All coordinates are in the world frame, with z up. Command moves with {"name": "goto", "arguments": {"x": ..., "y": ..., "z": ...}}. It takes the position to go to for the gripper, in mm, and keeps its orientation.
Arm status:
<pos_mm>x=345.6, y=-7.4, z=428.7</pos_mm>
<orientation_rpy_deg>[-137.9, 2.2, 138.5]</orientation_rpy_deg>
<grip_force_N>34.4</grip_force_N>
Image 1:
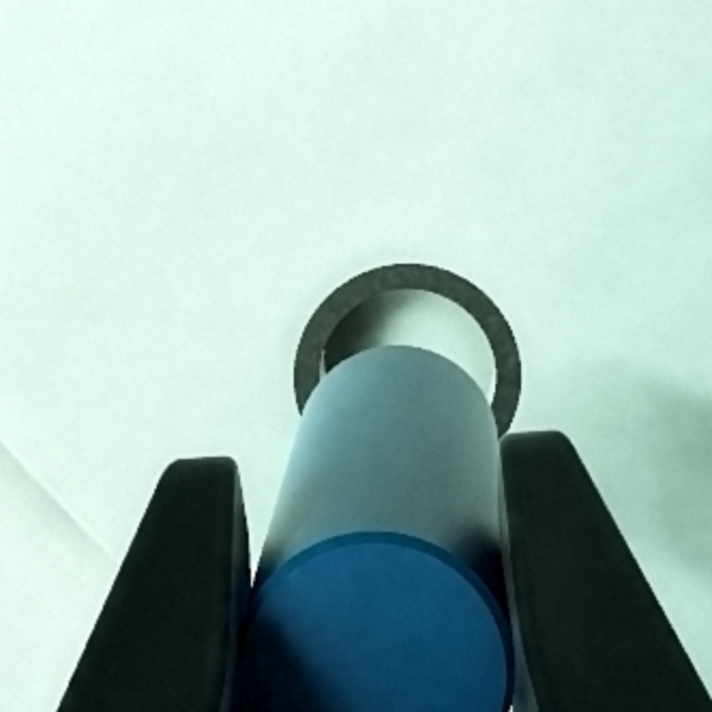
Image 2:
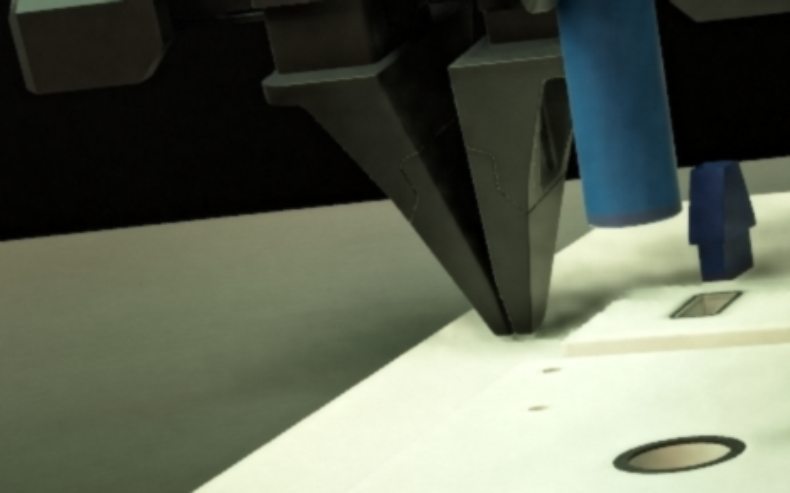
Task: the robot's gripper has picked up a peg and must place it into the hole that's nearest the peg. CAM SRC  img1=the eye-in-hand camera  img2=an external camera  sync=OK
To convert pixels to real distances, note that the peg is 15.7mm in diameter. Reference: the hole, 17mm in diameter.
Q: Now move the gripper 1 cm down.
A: {"name": "goto", "arguments": {"x": 345.6, "y": -7.4, "z": 418.7}}
